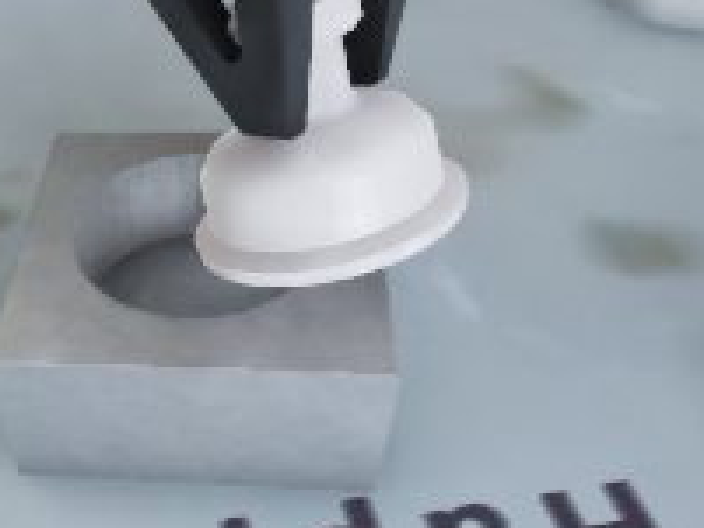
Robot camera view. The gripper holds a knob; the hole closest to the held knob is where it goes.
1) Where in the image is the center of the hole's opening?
(195, 227)
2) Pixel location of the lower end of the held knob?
(327, 218)
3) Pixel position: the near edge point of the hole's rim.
(185, 318)
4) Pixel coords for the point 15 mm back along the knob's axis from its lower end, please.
(311, 148)
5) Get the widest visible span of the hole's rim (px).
253 px
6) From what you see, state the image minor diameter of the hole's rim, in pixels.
163 px
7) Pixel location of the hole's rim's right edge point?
(324, 230)
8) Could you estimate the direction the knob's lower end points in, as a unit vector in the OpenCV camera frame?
[0.29, 0.84, 0.47]
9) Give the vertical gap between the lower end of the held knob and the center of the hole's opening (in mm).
15 mm
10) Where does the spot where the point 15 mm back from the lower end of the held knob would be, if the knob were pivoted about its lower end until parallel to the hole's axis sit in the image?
(334, 155)
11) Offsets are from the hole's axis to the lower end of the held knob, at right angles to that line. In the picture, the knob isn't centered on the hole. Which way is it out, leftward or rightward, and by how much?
Rightward, 28 mm
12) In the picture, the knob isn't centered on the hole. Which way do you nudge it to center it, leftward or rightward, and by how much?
Leftward, 28 mm
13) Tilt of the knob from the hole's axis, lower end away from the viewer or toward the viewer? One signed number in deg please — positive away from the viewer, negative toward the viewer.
-15
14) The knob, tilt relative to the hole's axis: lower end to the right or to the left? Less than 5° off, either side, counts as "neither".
Right
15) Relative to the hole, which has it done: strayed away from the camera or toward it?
toward
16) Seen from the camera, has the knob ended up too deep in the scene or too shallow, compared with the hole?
Too shallow
